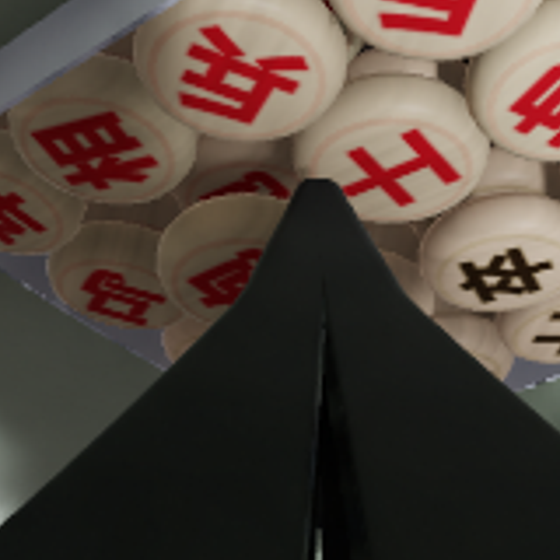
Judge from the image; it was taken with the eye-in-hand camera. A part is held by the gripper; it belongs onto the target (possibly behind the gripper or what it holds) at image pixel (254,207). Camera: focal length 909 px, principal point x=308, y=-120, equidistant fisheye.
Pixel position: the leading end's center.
x=252, y=246
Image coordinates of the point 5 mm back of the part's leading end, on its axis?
x=250, y=272
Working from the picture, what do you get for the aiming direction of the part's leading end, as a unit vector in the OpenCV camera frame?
[0.01, -0.45, 0.89]
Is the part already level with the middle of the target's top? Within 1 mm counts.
no
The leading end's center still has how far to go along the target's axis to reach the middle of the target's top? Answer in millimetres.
10 mm
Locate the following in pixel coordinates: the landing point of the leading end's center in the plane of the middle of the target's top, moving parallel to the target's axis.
x=258, y=192
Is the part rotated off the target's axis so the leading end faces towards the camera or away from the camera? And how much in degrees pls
away, 5°
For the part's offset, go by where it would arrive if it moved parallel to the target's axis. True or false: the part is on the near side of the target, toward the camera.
True
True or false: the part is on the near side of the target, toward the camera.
True
